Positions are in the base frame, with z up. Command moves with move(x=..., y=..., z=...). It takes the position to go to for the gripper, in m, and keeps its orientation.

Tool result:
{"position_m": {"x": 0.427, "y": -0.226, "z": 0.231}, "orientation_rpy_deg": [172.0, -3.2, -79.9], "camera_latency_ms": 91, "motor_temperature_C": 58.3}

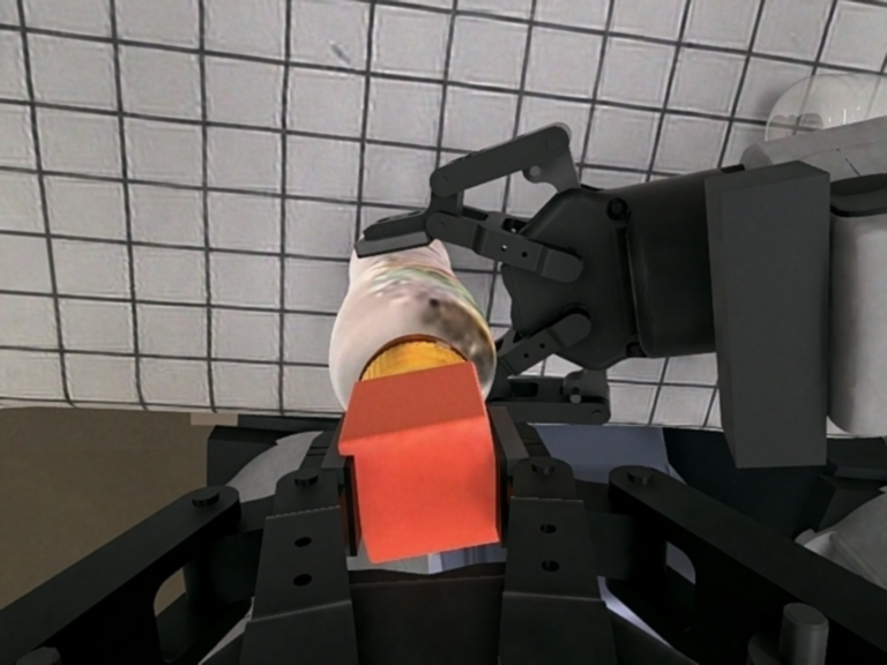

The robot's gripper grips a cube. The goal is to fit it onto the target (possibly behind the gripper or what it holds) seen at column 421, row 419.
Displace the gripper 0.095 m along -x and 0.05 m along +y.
move(x=0.332, y=-0.176, z=0.231)
